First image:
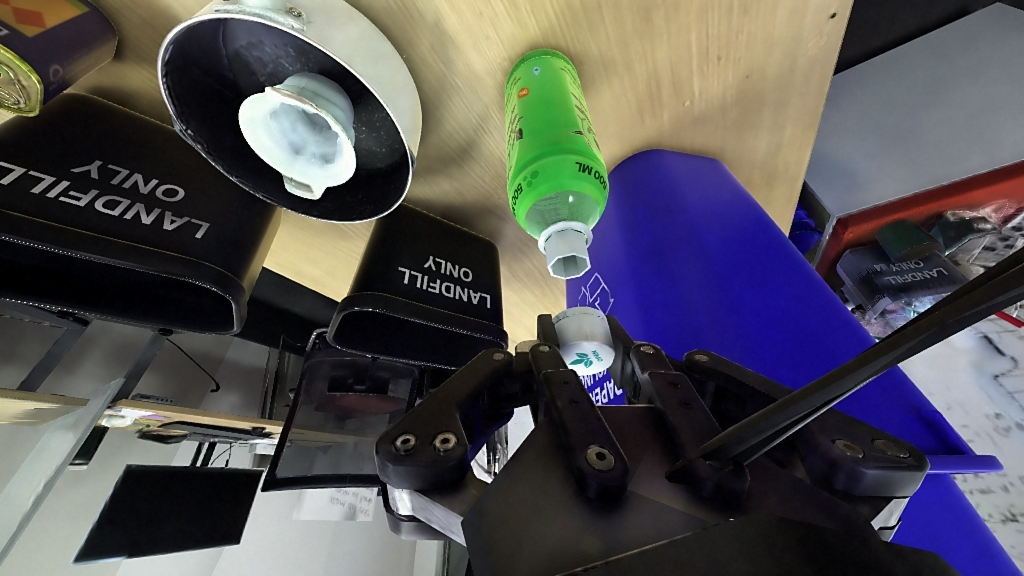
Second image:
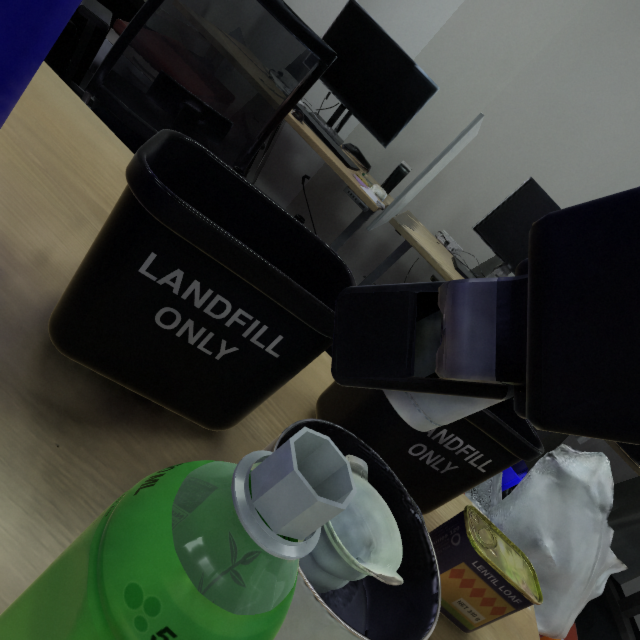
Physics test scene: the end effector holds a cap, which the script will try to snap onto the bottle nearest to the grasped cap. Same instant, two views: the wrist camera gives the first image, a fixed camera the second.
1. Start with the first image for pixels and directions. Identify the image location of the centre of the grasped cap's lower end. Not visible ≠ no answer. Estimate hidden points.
[577, 325]
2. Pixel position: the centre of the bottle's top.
[569, 266]
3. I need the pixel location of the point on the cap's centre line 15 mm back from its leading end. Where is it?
[582, 349]
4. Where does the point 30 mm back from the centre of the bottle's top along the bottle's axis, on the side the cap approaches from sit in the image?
[576, 314]
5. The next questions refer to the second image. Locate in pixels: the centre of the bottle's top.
[323, 465]
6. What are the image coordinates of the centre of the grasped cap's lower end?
[400, 374]
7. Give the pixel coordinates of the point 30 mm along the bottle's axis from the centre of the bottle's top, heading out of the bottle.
[405, 401]
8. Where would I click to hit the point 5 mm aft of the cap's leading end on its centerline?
[418, 365]
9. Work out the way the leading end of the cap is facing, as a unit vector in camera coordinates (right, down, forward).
[-0.77, 0.45, 0.45]
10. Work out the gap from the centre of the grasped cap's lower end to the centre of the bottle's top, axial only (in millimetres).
33.4
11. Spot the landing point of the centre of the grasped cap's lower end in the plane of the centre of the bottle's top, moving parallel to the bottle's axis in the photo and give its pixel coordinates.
[311, 447]
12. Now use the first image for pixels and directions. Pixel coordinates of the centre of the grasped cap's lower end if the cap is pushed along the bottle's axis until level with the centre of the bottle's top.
[569, 272]
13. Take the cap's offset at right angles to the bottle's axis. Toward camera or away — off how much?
5.9 mm away from the camera.
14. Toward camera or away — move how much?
5.9 mm toward the camera.
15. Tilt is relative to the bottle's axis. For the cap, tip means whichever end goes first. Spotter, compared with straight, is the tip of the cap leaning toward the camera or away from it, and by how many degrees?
Away from the camera, 13.1°
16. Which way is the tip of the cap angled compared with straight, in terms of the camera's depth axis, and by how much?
Away from the camera, 13.1°
